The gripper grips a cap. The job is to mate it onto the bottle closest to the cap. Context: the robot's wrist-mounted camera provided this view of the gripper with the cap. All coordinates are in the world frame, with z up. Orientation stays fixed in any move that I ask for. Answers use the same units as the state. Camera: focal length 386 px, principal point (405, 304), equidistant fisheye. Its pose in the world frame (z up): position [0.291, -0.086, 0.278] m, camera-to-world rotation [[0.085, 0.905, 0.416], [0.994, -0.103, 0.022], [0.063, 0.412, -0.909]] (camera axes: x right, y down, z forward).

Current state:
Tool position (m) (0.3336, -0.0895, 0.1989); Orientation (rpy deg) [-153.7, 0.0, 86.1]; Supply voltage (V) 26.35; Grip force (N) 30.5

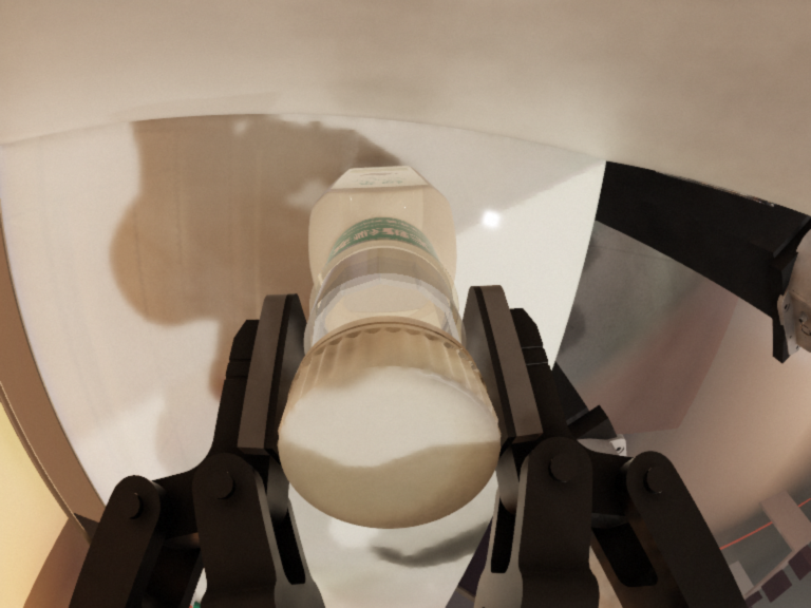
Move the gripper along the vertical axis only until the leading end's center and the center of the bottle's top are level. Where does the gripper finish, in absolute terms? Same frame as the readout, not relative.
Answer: (0.3336, -0.0895, 0.1855)
